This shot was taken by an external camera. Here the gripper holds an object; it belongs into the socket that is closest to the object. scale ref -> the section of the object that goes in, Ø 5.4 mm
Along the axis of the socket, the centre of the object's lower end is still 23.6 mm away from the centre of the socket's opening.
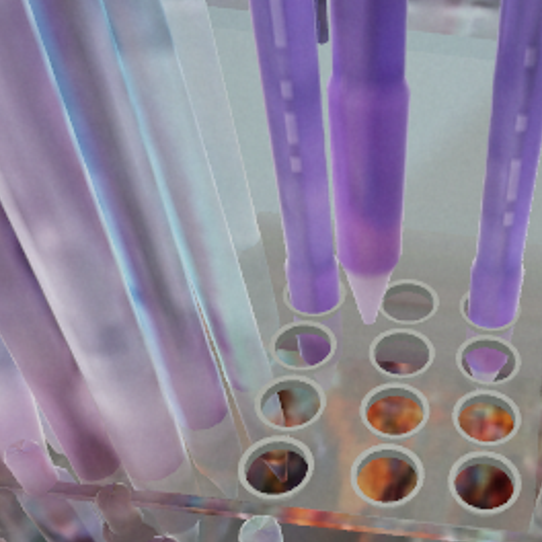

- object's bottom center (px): (368, 324)
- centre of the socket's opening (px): (395, 409)
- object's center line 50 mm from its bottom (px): (368, 44)
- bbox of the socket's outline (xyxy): [365, 386, 424, 433]
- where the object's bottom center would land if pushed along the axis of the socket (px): (371, 405)
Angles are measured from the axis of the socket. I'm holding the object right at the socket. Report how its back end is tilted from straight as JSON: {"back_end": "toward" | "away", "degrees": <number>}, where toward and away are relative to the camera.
{"back_end": "away", "degrees": 4}
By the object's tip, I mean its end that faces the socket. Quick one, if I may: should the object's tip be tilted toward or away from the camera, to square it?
Away
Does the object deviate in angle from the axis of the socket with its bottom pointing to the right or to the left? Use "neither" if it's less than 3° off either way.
neither
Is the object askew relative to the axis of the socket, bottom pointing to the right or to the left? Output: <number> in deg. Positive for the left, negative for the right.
1
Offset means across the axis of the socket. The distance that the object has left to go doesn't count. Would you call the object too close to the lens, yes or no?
No
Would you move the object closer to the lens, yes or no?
Yes
